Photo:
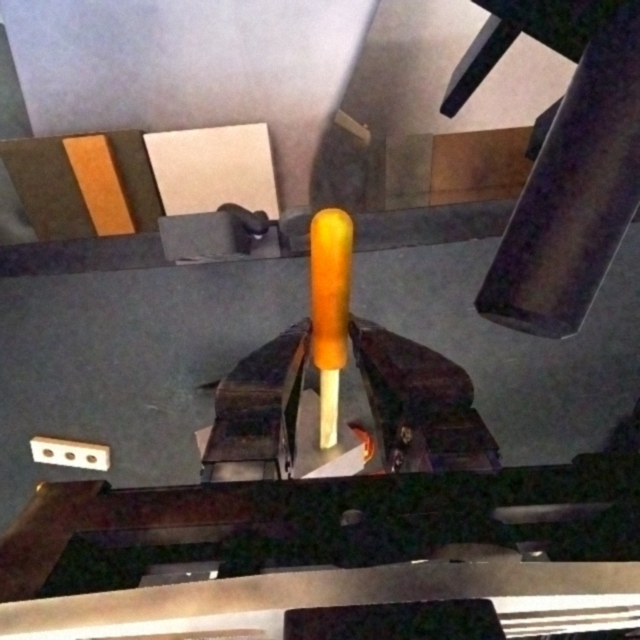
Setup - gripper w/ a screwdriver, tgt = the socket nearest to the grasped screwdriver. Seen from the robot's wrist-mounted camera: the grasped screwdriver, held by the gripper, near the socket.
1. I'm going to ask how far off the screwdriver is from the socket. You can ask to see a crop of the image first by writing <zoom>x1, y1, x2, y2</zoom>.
<zoom>270, 390, 370, 490</zoom>
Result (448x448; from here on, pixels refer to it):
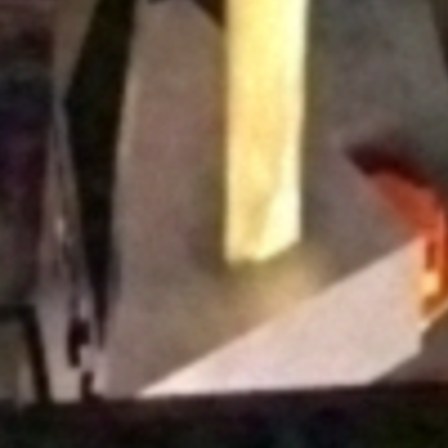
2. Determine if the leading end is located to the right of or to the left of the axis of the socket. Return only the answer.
Right
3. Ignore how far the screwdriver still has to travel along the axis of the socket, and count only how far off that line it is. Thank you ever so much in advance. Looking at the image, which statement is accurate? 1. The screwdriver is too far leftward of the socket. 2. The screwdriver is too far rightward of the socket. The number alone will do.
2
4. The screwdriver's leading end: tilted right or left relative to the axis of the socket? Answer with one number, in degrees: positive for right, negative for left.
-1
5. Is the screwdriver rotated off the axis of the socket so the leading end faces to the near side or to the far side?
Far side
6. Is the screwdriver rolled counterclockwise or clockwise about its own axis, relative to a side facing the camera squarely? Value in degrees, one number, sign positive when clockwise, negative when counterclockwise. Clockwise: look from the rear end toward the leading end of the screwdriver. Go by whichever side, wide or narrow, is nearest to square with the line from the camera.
-33
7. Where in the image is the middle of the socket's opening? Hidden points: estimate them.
(230, 241)
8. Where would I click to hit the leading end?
(263, 250)
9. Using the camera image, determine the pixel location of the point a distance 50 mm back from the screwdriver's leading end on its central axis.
(266, 17)
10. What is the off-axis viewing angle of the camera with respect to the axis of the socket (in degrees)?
44°
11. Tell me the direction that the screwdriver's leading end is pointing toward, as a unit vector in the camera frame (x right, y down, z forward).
[0.01, 0.88, 0.47]
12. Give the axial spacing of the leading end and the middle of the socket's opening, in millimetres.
1 mm
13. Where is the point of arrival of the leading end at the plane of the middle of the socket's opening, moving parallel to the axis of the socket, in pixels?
(263, 255)
